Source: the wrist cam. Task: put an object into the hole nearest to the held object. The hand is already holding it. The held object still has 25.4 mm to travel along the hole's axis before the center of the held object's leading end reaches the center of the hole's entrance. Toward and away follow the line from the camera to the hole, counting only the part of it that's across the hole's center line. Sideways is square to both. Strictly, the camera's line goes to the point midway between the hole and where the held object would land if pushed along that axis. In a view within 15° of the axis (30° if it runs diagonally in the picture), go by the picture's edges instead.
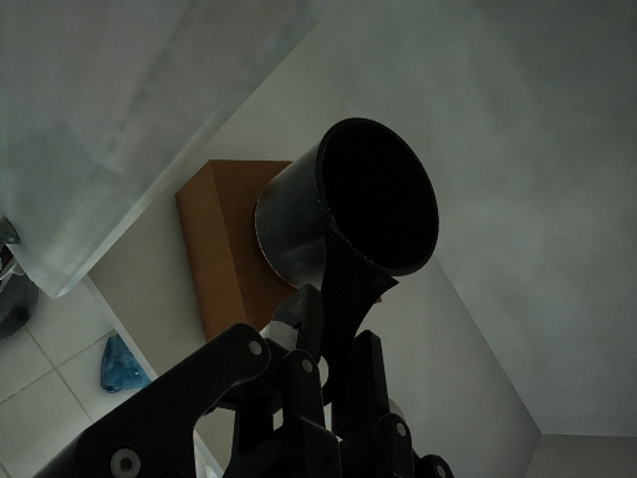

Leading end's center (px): (308, 231)
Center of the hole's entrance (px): (302, 236)
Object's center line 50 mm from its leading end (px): (368, 201)
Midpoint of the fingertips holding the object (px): (327, 323)
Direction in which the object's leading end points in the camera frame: [-0.59, 0.28, 0.75]
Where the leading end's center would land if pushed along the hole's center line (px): (283, 244)

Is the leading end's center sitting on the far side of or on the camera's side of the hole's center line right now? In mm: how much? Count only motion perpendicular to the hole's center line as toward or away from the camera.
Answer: Camera's side, 15.7 mm
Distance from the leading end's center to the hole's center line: 15.7 mm
